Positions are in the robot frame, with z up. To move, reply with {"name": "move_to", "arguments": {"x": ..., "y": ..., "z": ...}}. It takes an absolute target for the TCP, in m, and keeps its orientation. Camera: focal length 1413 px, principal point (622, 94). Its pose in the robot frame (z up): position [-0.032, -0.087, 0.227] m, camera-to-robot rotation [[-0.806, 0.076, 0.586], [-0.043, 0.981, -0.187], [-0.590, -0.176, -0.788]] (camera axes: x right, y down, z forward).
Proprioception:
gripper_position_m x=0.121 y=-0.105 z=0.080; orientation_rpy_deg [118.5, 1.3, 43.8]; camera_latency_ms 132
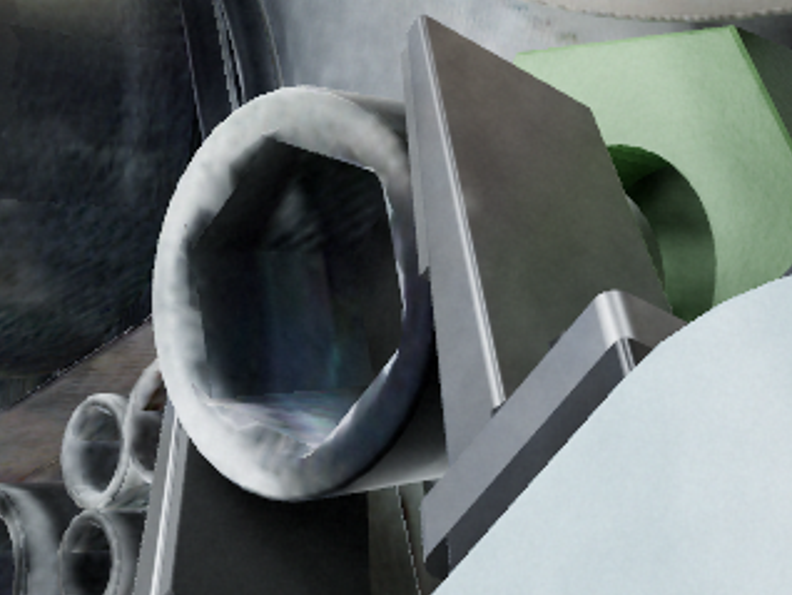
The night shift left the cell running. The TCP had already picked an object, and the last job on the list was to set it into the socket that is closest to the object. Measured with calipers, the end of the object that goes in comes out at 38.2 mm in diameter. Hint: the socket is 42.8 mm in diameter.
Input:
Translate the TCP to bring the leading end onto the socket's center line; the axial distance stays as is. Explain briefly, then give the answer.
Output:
Now at x=0.121 y=-0.105 z=0.080
Move by x=-0.006 y=-0.003 z=0.000
x: 0.121 - 0.006 = 0.115
y: -0.105 - 0.003 = -0.108
z: 0.080 + 0.000 = 0.080
Answer: {"name": "move_to", "arguments": {"x": 0.115, "y": -0.108, "z": 0.080}}
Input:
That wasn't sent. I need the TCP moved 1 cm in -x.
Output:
{"name": "move_to", "arguments": {"x": 0.111, "y": -0.105, "z": 0.080}}
